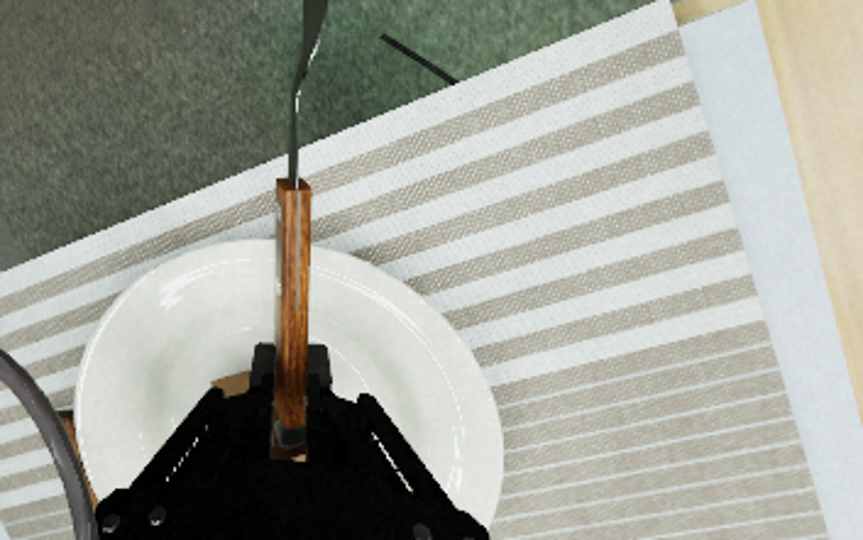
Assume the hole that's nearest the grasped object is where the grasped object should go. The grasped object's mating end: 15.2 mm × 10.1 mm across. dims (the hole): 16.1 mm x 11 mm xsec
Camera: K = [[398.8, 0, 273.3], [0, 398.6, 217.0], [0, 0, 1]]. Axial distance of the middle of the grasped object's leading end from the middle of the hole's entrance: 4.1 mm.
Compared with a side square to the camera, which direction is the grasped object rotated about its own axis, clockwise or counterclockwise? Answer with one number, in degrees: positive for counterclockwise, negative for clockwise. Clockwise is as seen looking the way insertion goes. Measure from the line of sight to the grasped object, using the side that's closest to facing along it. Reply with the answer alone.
16

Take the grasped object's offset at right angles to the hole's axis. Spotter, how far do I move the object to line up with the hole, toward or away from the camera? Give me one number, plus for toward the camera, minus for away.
+2.7 mm

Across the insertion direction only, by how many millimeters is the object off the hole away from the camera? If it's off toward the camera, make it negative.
+2.7 mm

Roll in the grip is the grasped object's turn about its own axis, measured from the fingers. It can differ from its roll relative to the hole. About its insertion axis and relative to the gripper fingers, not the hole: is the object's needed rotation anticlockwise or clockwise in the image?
clockwise

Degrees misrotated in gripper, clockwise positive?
-16°

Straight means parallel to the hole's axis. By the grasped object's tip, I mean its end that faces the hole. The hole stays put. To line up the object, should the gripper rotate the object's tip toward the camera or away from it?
Rotate the tip 18° toward the camera.

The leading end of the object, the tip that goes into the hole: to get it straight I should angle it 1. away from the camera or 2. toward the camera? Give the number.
2
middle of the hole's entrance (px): (292, 430)
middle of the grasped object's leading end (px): (289, 416)
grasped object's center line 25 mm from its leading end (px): (290, 370)
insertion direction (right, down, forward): [0.21, 0.97, 0.14]
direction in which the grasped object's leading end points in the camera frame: [0.00, 0.91, 0.41]
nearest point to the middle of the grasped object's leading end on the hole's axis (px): (290, 421)
